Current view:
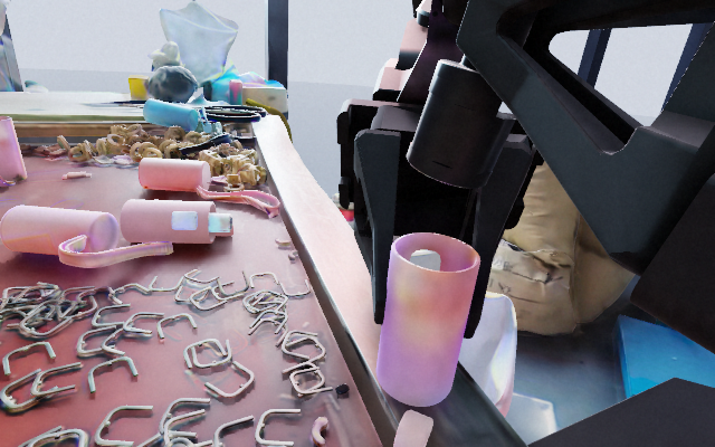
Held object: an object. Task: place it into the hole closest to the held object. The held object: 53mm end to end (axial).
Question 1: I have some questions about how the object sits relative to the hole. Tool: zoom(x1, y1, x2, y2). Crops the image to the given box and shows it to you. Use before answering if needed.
zoom(320, 20, 630, 330)
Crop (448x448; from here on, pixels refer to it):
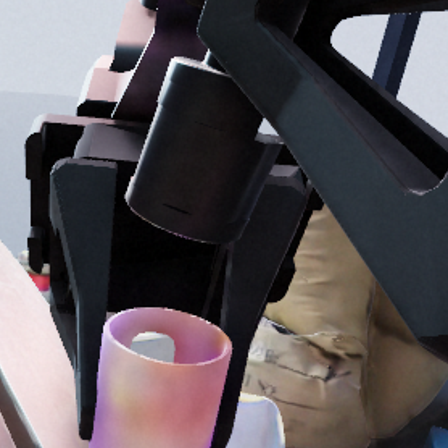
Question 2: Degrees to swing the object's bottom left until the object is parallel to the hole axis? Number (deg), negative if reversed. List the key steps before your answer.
Bottom at (181, 217)
20 mm back along its center line: (215, 131)
If it were straight, that would be at (196, 126)
The difference has a component of 19.3 px right
At about 4.83 px/mm, that's 19.3 / 4.83 = 4.0 mm
Its upper end leans asin(4.0 / 20) = 12° that way, so its bottom points left
=> -12
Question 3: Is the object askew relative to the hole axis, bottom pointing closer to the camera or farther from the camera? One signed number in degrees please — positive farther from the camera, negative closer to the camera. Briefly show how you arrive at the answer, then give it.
If it were straight, the object would be seen about 76° from end-on
It's seen about 74° from end-on
Its upper end leans 76 - 74 = 2° closer to the camera, so its bottom points farther from the camera
=> 2
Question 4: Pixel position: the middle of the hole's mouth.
(167, 333)
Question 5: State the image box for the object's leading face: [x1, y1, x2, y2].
[124, 193, 239, 245]
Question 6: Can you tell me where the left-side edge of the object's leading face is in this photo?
(124, 198)
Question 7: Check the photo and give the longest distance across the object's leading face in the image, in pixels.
122
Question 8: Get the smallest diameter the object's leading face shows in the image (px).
35
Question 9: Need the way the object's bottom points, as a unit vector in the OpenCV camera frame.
[-0.26, 0.85, 0.46]
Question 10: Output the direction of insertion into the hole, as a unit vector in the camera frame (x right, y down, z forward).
[-0.08, 0.91, 0.40]
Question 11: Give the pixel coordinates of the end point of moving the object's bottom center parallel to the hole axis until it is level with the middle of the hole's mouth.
(162, 330)
